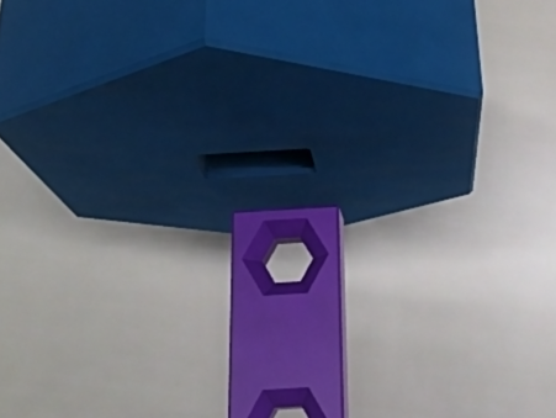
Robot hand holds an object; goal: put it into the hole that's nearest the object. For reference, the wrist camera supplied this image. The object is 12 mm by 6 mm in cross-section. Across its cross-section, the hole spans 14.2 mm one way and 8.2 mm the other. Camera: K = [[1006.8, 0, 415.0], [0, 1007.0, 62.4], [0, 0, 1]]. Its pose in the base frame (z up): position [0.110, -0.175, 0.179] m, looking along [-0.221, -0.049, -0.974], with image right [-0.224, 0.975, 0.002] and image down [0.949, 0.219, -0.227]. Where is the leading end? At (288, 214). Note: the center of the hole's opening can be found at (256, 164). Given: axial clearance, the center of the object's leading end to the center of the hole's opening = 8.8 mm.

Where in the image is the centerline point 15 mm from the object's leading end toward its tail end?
(289, 349)

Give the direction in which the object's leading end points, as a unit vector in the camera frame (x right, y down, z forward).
[-0.05, -0.91, 0.40]

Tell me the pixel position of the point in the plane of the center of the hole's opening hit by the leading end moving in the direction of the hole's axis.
(289, 143)

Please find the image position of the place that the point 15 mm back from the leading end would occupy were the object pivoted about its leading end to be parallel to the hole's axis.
(288, 348)

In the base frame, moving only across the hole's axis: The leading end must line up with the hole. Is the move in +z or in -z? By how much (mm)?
-z, 5.7 mm

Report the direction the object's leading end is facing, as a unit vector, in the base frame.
[-0.94, -0.27, -0.18]

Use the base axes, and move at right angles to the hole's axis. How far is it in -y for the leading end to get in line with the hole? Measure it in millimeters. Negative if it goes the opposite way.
+4.2

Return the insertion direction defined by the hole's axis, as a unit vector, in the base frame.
[-0.93, -0.27, -0.24]

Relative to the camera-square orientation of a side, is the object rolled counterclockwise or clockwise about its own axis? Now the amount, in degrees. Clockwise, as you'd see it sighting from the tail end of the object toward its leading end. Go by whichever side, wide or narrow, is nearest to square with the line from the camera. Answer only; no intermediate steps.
Counterclockwise, 8 degrees

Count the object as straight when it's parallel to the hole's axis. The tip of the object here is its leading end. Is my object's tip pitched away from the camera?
No.

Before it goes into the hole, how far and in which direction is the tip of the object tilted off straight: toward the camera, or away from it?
3° toward the camera

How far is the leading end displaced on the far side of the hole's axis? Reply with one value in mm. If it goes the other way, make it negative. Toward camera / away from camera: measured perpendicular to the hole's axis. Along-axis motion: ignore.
-6.5

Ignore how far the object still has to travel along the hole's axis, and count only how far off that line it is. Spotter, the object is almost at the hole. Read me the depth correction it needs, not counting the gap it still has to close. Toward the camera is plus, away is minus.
-6.5 mm
